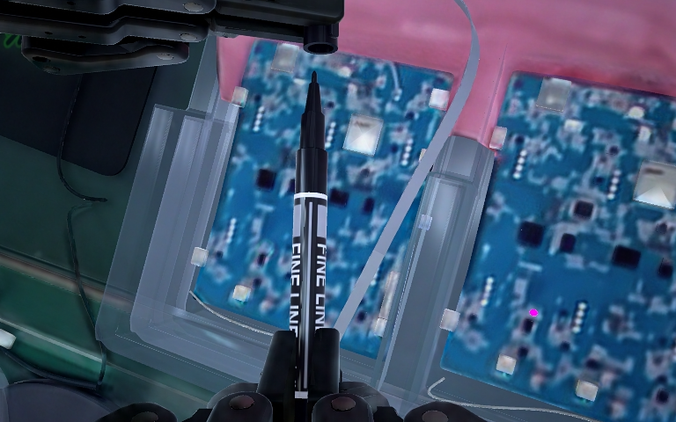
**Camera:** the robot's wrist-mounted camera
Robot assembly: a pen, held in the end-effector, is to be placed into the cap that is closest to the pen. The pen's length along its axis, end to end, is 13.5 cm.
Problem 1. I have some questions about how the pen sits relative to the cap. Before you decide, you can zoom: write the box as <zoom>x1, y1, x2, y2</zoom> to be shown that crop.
<zoom>240, 10, 380, 150</zoom>
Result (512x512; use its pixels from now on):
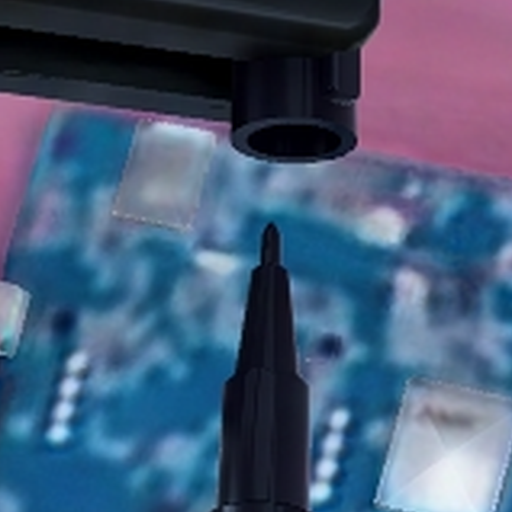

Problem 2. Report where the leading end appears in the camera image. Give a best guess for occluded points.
[271, 223]

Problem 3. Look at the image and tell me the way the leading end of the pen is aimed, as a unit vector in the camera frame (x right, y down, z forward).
[0.02, -0.98, 0.19]

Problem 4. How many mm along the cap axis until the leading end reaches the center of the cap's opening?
7.5 mm

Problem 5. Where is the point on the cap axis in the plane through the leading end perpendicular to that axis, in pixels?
[291, 224]

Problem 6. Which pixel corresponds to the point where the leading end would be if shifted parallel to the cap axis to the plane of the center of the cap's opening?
[273, 139]

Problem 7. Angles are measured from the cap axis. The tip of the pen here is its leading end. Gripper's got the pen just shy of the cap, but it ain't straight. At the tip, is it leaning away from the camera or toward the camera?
Away

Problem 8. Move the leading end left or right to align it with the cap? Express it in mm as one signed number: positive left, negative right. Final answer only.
-1.7

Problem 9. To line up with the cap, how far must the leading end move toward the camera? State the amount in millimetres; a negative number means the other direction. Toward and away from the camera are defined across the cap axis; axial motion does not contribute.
-0.1

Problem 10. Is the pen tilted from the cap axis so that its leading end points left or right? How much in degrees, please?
0.4° right

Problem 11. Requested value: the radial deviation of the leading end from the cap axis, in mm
1.7
